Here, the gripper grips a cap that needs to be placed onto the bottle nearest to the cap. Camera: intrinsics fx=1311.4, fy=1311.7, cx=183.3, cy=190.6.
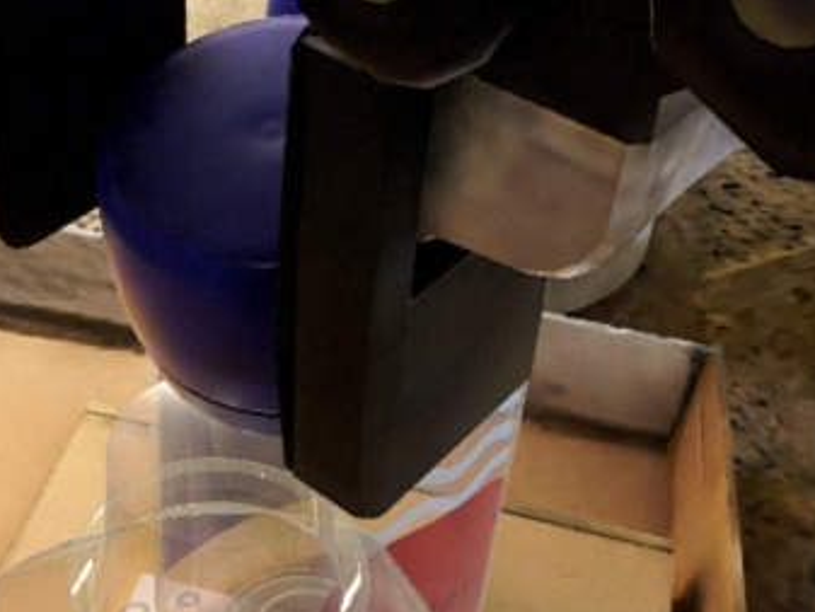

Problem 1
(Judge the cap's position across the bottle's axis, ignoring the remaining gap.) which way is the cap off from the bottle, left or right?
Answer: right
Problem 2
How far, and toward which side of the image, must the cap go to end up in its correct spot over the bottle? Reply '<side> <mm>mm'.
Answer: left 7.3mm
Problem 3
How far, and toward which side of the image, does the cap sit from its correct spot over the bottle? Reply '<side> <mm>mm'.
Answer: right 7.3mm
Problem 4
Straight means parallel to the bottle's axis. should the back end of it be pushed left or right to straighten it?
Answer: right
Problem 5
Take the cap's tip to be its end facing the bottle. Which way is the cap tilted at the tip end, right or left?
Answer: Right
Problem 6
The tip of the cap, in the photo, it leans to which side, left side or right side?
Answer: right
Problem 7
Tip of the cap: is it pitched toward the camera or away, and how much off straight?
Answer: Away, 13.1°
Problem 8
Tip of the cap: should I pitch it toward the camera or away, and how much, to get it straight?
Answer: Toward, 13.1°
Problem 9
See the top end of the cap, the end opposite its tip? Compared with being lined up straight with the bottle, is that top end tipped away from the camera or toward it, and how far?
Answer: Toward the camera, 13.1 degrees.
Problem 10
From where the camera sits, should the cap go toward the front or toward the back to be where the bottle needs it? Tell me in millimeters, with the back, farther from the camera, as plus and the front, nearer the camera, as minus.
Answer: -0.8 mm
